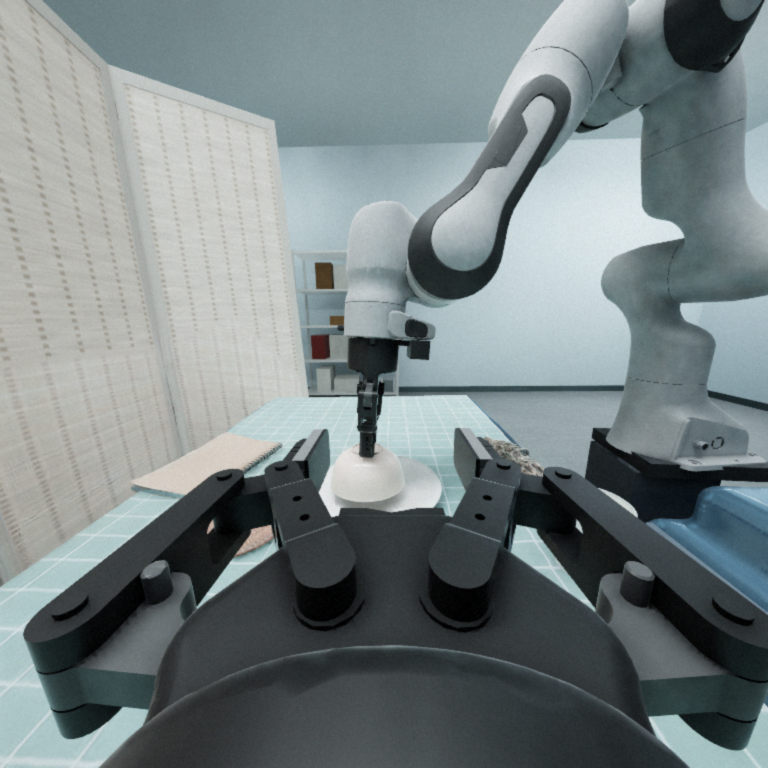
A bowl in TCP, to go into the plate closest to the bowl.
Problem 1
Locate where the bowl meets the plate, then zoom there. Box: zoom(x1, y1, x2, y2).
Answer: zoom(220, 410, 480, 670)
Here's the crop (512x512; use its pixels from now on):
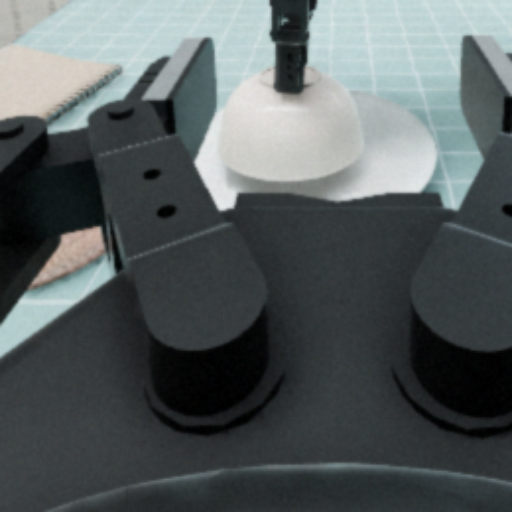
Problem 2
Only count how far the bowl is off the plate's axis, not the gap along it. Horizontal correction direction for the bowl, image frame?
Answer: right
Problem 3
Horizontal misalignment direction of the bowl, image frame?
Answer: left
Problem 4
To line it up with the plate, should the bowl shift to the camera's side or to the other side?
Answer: the other side
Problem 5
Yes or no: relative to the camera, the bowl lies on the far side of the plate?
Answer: No
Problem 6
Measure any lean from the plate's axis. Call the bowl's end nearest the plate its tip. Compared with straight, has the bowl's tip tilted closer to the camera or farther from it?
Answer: Closer to the camera.
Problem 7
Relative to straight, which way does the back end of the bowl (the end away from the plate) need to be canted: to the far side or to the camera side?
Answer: Camera side
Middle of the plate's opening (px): (311, 145)
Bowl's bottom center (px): (290, 142)
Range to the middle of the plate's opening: 49.8 cm
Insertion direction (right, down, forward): [0.01, 0.98, 0.22]
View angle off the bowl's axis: 63°
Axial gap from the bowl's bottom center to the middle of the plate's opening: 9.9 mm
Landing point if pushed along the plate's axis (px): (291, 153)
